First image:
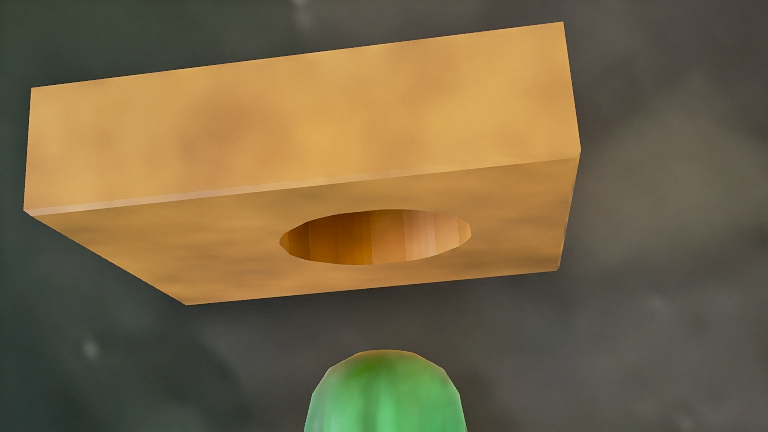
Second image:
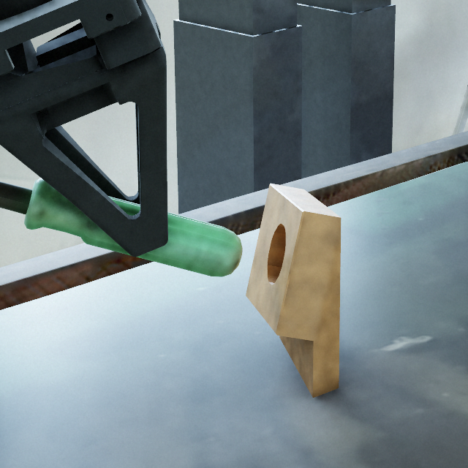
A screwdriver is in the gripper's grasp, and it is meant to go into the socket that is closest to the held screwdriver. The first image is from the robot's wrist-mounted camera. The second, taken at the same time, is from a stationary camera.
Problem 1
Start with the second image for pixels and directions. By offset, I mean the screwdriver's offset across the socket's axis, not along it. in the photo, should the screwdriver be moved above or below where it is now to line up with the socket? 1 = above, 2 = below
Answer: 1
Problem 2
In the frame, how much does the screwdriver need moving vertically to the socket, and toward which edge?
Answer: 4 mm, toward the top edge
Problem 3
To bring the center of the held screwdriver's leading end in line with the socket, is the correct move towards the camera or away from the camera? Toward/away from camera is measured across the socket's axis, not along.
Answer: Towards
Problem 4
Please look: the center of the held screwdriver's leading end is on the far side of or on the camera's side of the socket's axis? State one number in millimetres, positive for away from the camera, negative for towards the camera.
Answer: 1
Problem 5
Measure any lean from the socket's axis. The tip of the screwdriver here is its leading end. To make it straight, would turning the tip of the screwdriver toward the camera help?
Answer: No
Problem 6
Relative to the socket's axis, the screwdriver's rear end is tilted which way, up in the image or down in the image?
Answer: Up
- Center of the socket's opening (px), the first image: (376, 239)
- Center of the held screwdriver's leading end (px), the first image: (386, 354)
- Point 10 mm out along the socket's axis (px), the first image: (381, 319)
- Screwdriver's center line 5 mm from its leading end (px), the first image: (385, 394)
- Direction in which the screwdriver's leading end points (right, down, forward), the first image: [0.00, -0.93, 0.37]
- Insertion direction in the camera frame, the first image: [-0.06, -0.95, 0.31]
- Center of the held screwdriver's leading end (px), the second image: (240, 257)
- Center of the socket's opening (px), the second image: (276, 254)
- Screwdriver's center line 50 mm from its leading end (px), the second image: (114, 224)
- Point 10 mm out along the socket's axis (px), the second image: (251, 249)
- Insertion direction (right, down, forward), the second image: [0.96, 0.16, 0.23]
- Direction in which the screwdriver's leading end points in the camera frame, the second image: [0.95, 0.25, 0.19]
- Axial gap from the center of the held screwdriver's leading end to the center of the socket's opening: 14 mm
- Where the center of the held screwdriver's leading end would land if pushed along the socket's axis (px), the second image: (274, 263)
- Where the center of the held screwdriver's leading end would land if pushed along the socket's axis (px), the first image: (379, 247)
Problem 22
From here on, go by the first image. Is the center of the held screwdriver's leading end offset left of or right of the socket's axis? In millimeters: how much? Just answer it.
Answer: 0 mm
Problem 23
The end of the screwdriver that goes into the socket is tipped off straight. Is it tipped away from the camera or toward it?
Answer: away
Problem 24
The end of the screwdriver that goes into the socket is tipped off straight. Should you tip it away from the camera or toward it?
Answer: toward
